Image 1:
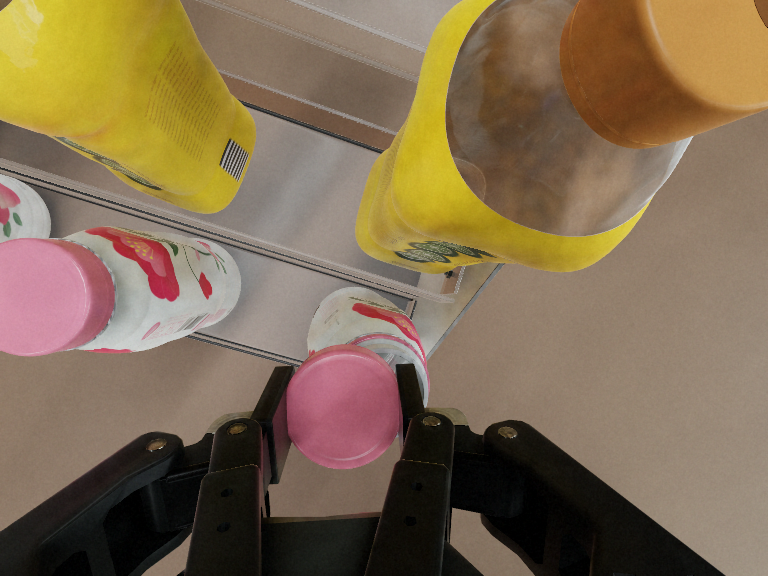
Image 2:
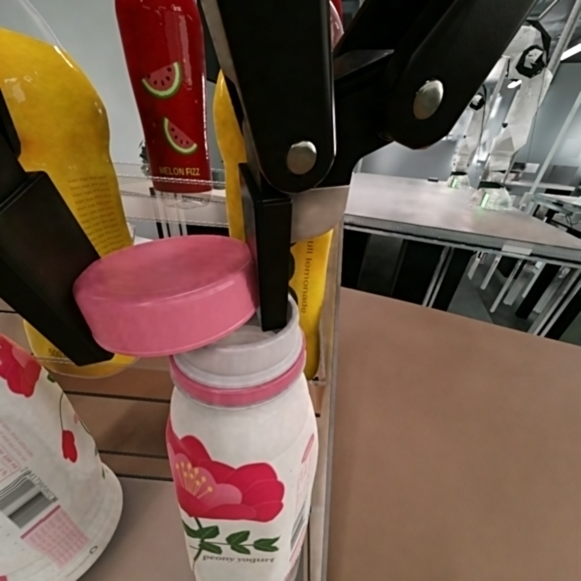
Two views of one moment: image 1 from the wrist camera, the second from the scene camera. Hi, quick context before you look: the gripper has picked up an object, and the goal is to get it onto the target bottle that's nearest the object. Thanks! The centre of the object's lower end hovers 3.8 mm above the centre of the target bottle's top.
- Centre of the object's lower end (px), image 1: (344, 400)
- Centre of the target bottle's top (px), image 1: (382, 394)
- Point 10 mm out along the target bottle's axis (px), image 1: (386, 402)
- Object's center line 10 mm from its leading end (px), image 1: (343, 408)
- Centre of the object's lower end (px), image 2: (184, 301)
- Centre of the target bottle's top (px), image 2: (238, 307)
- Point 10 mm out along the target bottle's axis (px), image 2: (237, 276)
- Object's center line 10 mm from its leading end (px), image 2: (174, 267)
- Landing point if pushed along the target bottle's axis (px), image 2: (186, 313)
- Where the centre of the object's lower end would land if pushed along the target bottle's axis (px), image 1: (344, 397)
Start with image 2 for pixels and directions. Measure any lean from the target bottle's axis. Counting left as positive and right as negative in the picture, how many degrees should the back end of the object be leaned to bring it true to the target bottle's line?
-5°
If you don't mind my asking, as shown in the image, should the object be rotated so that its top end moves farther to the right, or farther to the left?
Its top end should move 5° farther to the right.
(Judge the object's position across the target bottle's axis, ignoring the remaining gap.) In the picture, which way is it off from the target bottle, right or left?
left
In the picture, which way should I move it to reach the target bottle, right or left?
right
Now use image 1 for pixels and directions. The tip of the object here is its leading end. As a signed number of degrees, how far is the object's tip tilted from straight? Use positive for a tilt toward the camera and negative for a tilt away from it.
-3°
